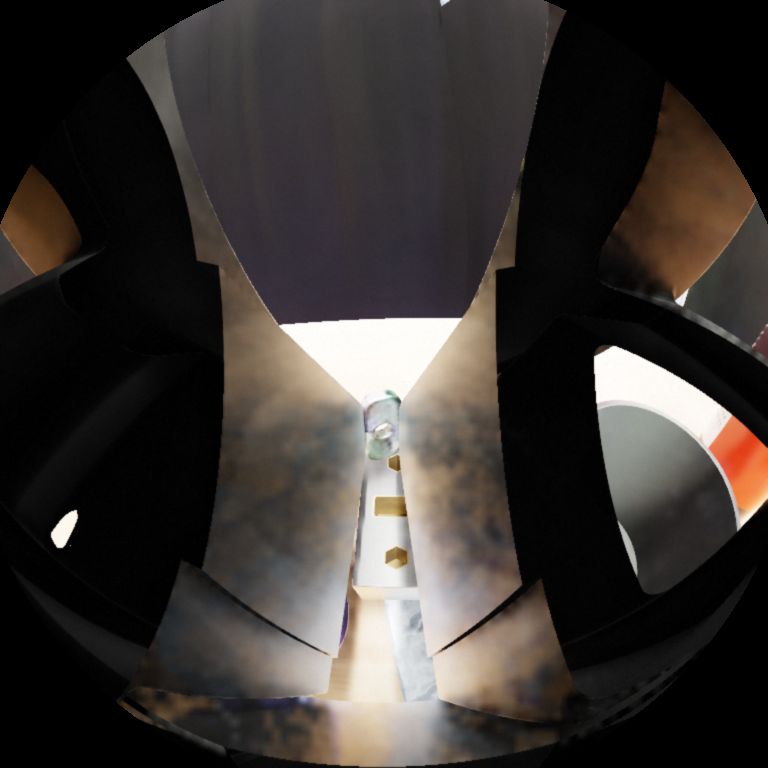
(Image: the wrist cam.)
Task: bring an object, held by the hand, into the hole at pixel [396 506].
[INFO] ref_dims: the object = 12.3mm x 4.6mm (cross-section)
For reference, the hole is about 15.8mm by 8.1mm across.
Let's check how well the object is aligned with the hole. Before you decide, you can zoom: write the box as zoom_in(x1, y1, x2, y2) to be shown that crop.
zoom_in(310, 360, 530, 580)
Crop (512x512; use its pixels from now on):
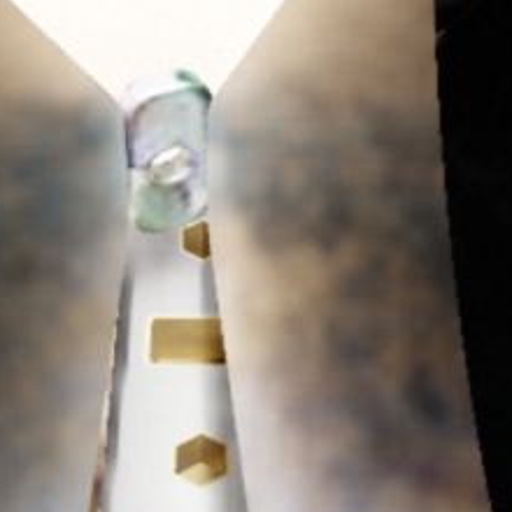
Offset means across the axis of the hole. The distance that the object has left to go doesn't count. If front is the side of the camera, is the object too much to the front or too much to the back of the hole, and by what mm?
Too much to the back, 15.2 mm.
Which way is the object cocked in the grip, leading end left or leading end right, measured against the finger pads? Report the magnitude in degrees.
0°
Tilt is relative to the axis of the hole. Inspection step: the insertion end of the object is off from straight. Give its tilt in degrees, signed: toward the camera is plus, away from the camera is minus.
8°
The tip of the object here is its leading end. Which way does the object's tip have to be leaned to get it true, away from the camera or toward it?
Away
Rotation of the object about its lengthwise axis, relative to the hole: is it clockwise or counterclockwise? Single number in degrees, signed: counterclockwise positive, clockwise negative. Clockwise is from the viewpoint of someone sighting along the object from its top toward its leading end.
24
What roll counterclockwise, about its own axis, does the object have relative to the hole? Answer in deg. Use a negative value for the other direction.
24
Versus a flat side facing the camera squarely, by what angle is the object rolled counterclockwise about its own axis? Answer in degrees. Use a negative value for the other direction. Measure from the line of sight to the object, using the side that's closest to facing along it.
20
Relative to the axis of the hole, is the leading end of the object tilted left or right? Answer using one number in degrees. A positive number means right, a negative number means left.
-1
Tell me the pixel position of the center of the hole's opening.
(202, 340)
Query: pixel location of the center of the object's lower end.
(168, 220)
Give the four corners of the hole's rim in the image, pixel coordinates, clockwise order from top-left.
(151, 317), (253, 317), (255, 363), (148, 363)
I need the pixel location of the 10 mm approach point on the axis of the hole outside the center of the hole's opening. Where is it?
(202, 309)
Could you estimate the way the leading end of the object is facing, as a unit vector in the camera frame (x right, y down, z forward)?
[0.02, 0.86, 0.51]
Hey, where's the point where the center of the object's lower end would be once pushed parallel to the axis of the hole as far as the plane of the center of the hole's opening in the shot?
(171, 260)
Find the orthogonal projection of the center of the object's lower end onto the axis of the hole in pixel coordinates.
(202, 305)
